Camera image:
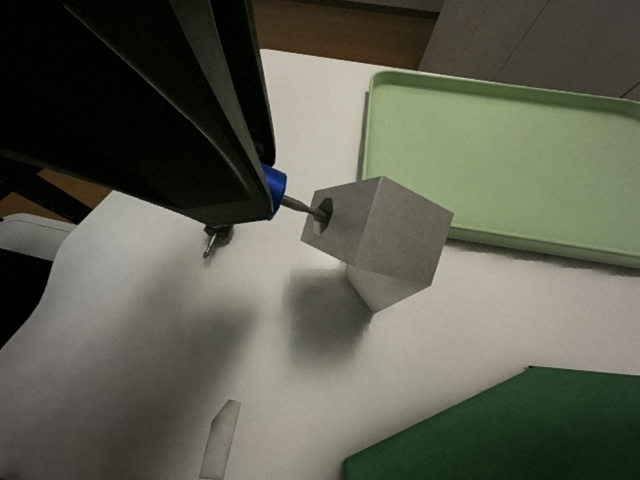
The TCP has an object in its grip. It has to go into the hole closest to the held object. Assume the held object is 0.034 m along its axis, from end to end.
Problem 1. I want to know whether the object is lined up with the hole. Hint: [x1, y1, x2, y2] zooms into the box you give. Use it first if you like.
[230, 160, 360, 290]
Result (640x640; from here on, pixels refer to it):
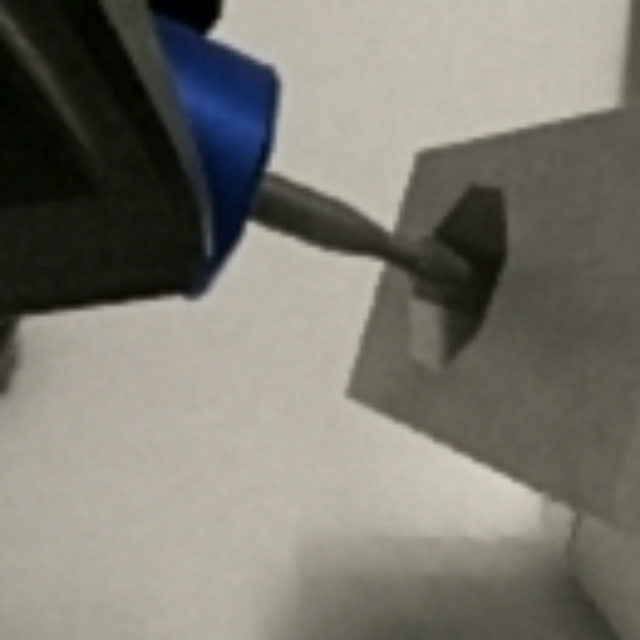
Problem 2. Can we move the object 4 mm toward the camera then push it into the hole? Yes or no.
No. That move goes the wrong way. Shift the object 4 mm away from the camera. Then slide it straight in.
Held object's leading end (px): (465, 277)
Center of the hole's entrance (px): (454, 277)
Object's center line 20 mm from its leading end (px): (231, 185)
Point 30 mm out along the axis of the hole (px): (96, 153)
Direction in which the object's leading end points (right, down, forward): [0.86, 0.28, 0.43]
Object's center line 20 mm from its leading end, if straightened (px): (228, 195)
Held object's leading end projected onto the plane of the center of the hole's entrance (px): (475, 280)
